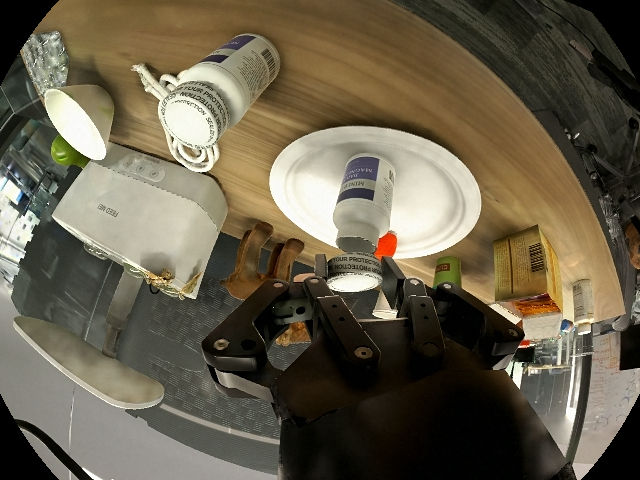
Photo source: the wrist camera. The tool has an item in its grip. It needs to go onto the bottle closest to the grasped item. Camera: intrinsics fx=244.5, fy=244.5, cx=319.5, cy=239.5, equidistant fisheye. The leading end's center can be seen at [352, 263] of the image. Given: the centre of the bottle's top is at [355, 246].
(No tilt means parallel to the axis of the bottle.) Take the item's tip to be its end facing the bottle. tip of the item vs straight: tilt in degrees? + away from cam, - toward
+3°
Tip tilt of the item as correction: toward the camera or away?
As correction, the tip should be tilted 3° toward the camera.
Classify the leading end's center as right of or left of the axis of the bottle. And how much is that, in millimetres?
0.4 mm right
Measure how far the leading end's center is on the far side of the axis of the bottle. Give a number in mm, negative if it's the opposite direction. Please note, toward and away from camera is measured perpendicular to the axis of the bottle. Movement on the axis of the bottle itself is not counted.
-4.0
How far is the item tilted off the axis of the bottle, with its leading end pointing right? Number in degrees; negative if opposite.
-15
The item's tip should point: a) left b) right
b
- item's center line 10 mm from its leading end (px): [353, 276]
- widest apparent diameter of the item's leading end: 55 px
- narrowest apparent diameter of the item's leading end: 23 px
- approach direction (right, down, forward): [0.25, -0.87, 0.43]
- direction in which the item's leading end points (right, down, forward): [0.00, -0.87, 0.50]
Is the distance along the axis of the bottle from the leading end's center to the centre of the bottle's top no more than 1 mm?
no
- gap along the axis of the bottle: 15.5 mm
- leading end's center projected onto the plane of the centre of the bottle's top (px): [357, 244]
